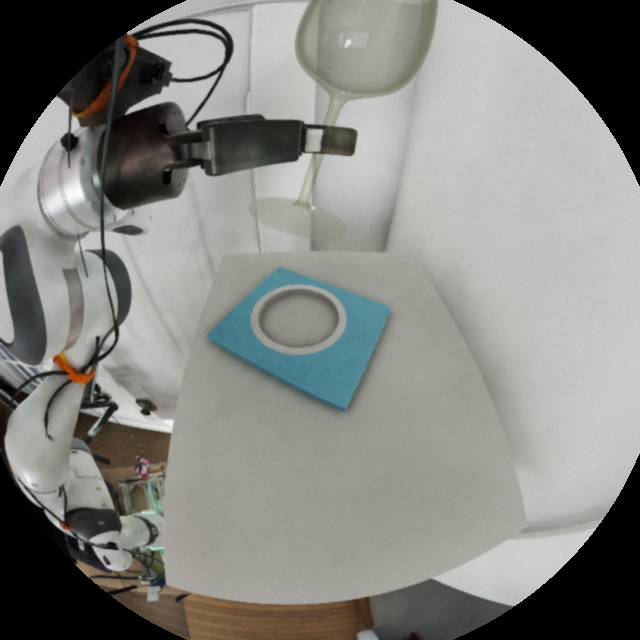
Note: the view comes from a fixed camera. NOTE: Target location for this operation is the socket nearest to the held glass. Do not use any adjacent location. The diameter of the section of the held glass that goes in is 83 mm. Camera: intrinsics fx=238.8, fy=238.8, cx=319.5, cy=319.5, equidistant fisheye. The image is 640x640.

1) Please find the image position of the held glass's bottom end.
(298, 216)

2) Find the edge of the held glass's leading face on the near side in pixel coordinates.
(299, 238)

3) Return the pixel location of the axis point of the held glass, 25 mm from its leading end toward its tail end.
(307, 189)

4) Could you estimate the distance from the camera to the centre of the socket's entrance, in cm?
25.3 cm

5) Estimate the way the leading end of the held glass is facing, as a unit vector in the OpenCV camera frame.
[-0.30, 0.68, 0.67]

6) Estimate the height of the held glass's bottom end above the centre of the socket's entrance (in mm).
105

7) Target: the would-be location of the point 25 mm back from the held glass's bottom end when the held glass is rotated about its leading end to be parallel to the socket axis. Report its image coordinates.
(299, 188)

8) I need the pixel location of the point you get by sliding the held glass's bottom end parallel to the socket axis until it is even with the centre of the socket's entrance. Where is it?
(298, 307)

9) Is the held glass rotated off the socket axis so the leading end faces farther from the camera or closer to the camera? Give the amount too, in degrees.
2° closer

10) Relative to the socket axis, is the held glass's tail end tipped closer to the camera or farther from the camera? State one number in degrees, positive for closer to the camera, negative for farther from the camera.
-2

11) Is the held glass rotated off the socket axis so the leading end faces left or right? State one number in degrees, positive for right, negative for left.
-15

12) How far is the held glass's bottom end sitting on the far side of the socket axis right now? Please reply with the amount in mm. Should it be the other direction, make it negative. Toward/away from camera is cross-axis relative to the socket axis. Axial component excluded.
12

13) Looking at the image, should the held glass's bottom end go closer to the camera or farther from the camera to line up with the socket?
closer
